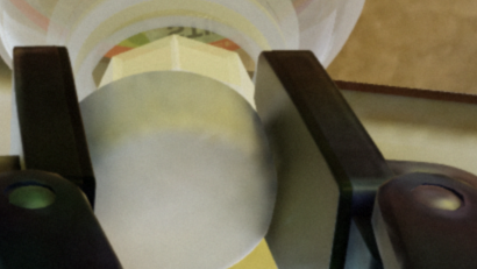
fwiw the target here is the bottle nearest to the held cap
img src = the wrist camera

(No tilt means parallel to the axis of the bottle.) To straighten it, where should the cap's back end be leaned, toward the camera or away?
It should be leaned away from the camera.
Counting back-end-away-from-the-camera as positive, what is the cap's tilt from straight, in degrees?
-2 degrees
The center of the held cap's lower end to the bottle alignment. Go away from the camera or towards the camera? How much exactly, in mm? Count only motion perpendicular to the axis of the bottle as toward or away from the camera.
towards, 0.3 mm
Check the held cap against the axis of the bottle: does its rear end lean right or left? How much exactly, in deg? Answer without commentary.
right, 6°
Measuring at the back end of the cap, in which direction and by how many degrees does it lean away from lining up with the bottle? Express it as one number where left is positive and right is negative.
-6°
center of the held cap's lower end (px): (157, 157)
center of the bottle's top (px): (177, 136)
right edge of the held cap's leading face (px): (266, 146)
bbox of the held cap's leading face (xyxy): [49, 68, 266, 237]
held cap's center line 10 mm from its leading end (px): (167, 207)
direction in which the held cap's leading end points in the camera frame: [0.01, -0.56, 0.83]
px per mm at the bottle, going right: 7.7
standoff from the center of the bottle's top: 3.7 mm
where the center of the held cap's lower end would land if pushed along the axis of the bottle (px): (156, 138)
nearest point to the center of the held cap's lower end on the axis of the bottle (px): (178, 154)
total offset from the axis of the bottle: 2.7 mm
